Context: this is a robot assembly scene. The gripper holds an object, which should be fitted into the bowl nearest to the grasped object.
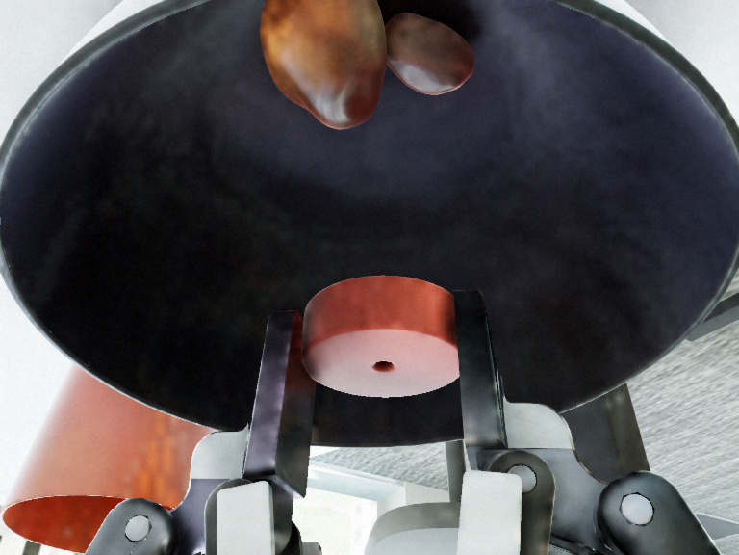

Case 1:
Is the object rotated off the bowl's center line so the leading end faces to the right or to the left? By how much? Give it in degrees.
Right, 1 degree

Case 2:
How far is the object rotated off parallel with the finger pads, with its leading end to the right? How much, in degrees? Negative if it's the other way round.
+1

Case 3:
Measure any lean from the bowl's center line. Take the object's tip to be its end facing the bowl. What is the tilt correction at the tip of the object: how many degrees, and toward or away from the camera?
5° away from the camera

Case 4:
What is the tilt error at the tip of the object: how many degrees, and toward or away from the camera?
5° toward the camera

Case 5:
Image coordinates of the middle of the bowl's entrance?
x=373, y=304

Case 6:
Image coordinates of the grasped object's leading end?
x=384, y=316

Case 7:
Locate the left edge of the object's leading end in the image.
x=304, y=316

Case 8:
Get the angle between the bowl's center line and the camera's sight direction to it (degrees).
55 degrees

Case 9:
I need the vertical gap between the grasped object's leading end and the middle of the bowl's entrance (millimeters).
4.0 mm

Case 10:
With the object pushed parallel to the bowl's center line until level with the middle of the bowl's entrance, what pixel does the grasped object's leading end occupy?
x=383, y=302

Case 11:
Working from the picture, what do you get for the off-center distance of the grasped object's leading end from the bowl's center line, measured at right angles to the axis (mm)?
2.5 mm
